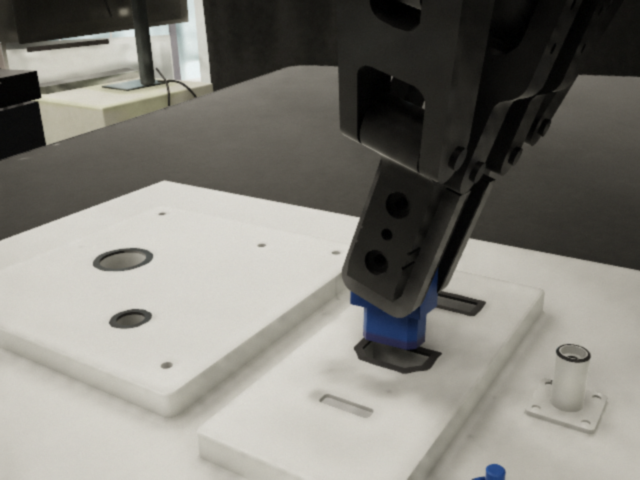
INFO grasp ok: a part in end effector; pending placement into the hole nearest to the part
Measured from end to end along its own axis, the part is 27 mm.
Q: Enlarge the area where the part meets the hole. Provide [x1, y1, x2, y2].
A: [340, 260, 470, 390]
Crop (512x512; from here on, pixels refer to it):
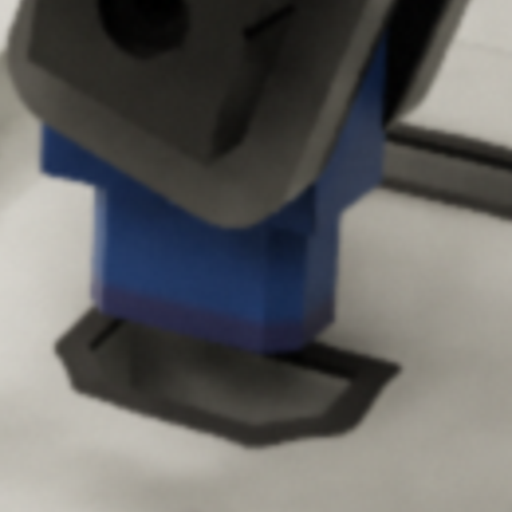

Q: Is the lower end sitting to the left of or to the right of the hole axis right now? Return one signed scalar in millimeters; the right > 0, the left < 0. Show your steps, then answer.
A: Lower end at [205, 314], hole at [208, 369]
Gap along the axis ≈ 2.7 mm
Pushed straight in, it lands at [204, 346]
Its miss has a component of 4.0 px to the left
Scale that way ≈ 14.07 px/mm
Offset = 4.0 / 14.07 = 0.3 mm
Final answer: -0.3

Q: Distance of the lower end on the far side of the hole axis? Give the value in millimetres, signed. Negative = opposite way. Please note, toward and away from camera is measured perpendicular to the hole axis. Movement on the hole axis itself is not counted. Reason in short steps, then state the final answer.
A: Lower end at [205, 314], hole at [208, 369]
Gap along the axis ≈ 2.7 mm
Pushed straight in, it lands at [204, 346]
Its miss has a component of 22.3 px further from the camera
Scale that way ≈ 7.34 px/mm
Offset = 22.3 / 7.34 = 3.0 mm
Final answer: 3.0

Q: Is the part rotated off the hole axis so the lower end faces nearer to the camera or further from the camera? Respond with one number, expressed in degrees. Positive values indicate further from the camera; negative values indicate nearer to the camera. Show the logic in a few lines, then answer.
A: Lower end at [205, 314]
10 mm back along its center line: [209, 183]
If it were straight, that would be at [207, 190]
The difference has a component of 7.6 px further from the camera
At about 6.62 px/mm, that's 7.6 / 6.62 = 1.1 mm
Its top leans asin(1.1 / 10) = 6° that way, so its lower end points nearer to the camera
Final answer: -6
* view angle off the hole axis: 59 degrees
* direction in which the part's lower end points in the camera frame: [0.00, 0.96, 0.27]
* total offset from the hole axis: 3.1 mm
